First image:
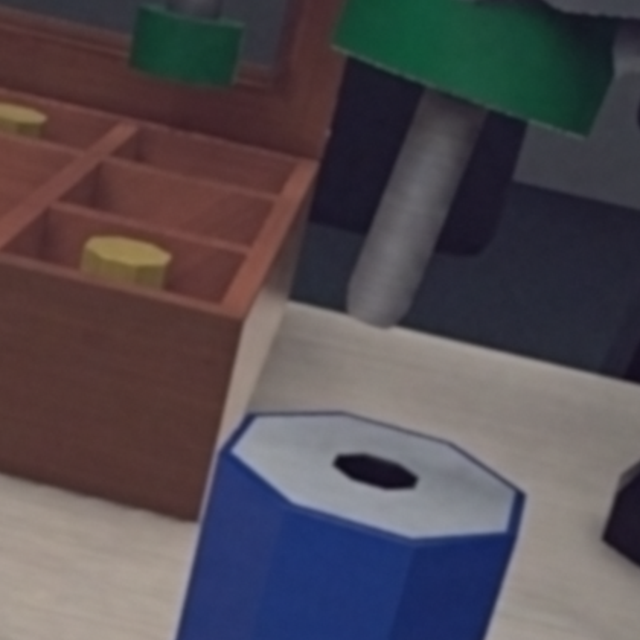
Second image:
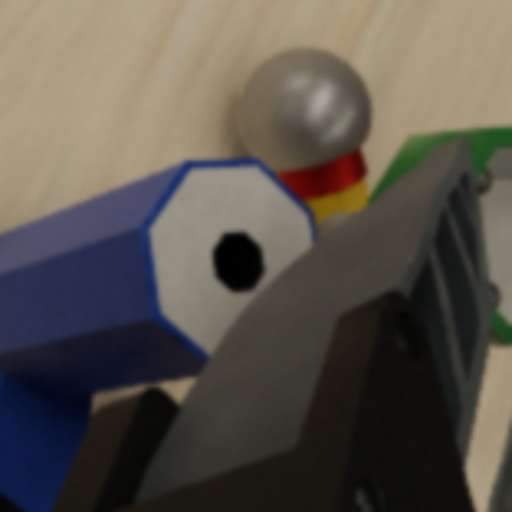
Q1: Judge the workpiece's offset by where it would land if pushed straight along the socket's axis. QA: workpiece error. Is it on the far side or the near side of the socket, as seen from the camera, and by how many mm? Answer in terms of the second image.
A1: Far side, 7 mm
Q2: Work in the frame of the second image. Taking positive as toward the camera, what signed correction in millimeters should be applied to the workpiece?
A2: +7 mm
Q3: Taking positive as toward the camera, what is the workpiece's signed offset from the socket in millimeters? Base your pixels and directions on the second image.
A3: -7 mm
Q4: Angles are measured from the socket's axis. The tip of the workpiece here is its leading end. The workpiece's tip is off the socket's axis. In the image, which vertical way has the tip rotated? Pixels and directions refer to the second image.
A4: Up
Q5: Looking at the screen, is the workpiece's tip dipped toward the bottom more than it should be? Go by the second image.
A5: No
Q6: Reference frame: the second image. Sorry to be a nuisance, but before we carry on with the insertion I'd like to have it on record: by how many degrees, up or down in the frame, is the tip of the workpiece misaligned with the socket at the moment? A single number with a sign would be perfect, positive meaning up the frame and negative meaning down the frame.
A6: +9°
